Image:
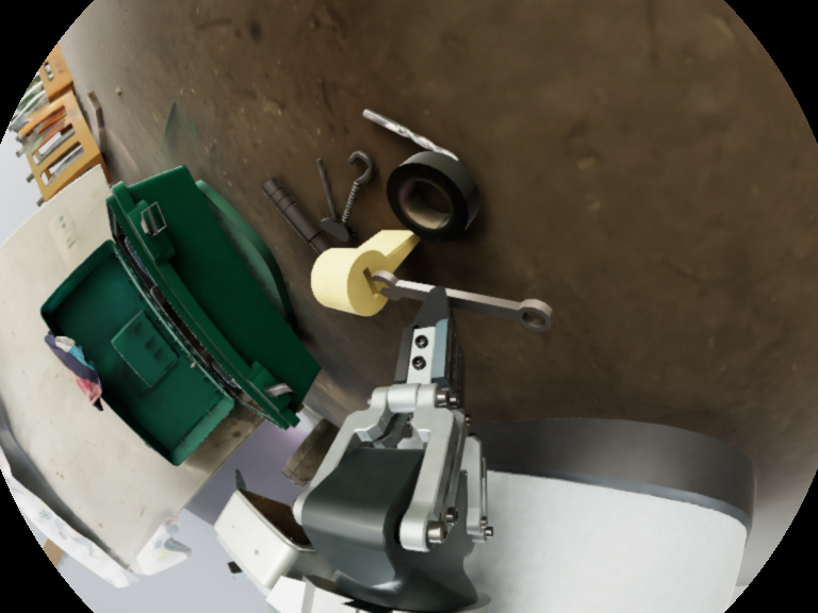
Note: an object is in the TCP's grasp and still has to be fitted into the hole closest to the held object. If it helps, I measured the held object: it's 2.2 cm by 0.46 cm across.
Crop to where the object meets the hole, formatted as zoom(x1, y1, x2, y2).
zoom(290, 170, 470, 350)
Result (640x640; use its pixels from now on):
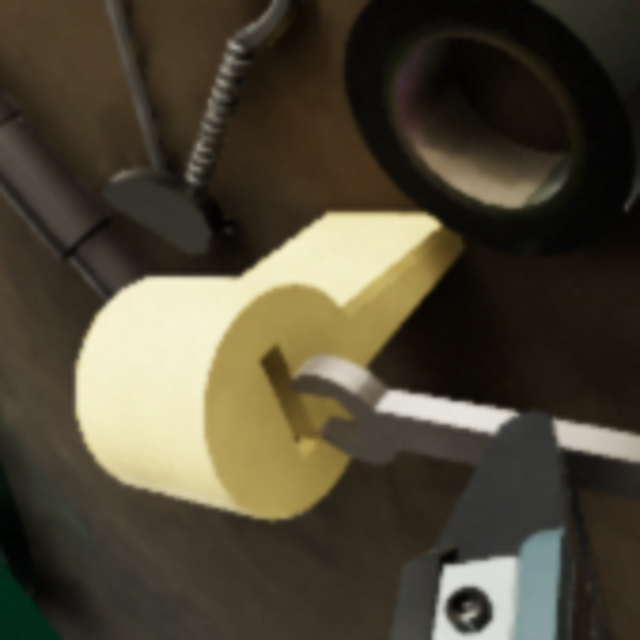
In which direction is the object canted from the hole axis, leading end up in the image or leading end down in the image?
Up
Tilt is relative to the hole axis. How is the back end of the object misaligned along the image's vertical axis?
Tilted down
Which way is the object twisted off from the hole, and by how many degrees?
Counterclockwise, 8°
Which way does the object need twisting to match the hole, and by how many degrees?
Clockwise, 8°
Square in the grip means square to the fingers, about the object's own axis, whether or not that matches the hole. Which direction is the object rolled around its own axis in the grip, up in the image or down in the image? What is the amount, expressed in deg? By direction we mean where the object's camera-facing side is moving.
0°
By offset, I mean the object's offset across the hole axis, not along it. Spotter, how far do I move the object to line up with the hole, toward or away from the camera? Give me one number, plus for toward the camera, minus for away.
-2 mm
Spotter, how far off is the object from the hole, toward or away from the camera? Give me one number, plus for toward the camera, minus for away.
+2 mm
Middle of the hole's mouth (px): (290, 401)
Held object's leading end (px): (310, 403)
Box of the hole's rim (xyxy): [259, 342, 320, 458]
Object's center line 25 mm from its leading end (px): (418, 424)
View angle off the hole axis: 47°
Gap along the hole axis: 7 mm
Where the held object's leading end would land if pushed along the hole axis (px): (283, 399)
